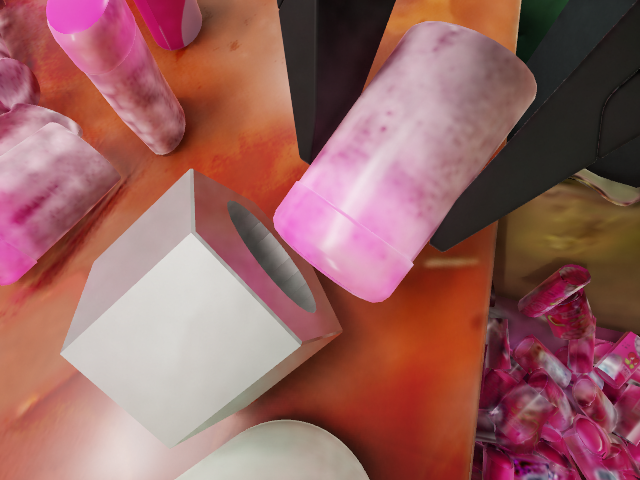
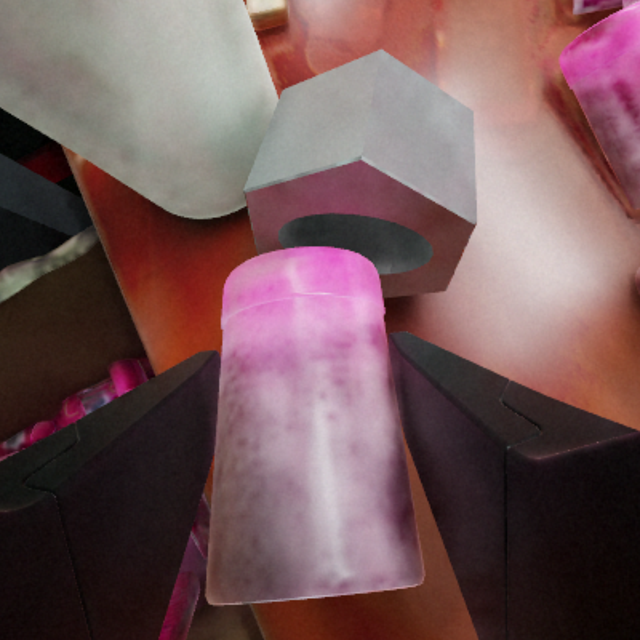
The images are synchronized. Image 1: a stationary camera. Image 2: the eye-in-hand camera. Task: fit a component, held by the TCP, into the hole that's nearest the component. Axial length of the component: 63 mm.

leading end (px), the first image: [319, 266]
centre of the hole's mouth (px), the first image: [272, 253]
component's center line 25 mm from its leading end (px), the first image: [376, 188]
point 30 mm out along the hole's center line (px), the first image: [354, 182]
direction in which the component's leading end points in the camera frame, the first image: [-0.59, 0.81, 0.07]
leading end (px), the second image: [300, 267]
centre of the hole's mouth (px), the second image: [353, 246]
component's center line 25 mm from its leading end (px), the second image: [305, 365]
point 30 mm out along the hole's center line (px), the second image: [334, 357]
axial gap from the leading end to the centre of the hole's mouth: 9.1 mm
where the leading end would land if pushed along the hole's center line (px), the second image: [308, 238]
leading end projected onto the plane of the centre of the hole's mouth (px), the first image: [293, 287]

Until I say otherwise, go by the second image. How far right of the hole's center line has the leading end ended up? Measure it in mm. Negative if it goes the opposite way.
-12.0

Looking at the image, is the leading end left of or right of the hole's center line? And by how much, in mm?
12.0 mm left

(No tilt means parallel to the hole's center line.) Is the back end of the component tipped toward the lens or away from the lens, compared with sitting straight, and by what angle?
Toward the lens, 2.5°

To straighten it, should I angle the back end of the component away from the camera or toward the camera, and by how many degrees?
Away from the camera, 2.5 degrees

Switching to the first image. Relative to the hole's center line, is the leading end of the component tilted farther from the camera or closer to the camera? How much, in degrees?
4.4 degrees closer

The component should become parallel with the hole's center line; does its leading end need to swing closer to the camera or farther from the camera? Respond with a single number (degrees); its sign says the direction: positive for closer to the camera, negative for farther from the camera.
-4.4
